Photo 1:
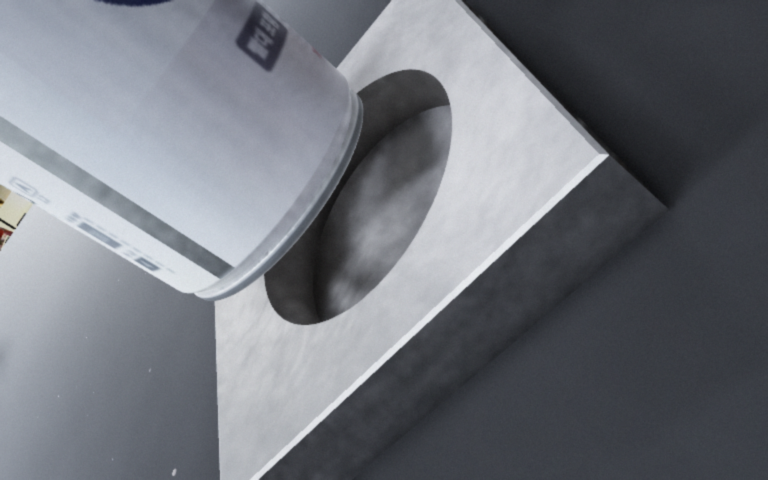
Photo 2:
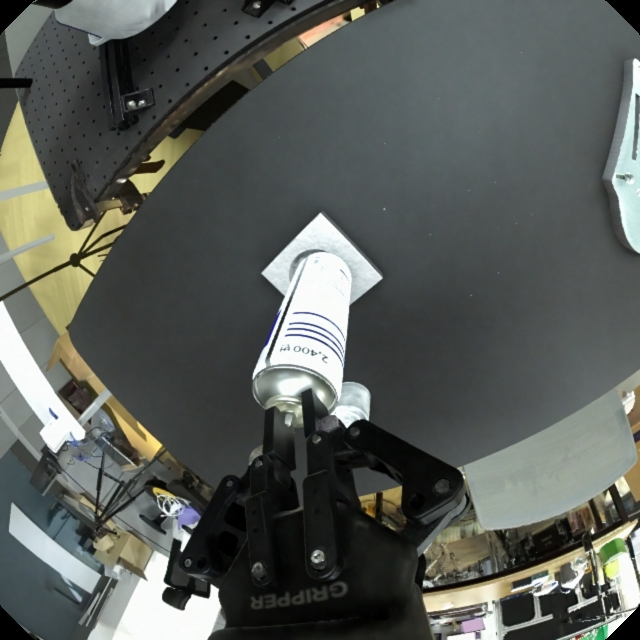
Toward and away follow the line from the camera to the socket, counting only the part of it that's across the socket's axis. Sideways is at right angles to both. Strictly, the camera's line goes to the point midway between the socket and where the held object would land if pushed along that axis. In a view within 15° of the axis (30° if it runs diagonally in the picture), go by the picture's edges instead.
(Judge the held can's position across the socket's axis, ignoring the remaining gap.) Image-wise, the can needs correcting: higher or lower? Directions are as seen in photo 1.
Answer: Higher
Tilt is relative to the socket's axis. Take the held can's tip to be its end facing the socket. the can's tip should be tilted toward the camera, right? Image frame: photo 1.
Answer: no
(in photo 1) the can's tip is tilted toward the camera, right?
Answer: yes
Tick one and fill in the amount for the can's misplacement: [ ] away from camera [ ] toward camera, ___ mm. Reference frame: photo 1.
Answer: Away from camera, 8.3 mm
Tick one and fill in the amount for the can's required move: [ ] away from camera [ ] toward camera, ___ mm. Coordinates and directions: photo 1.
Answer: Toward camera, 8.3 mm
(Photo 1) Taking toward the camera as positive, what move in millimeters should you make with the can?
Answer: 8.3 mm
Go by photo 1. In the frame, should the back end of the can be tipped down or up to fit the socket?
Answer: down
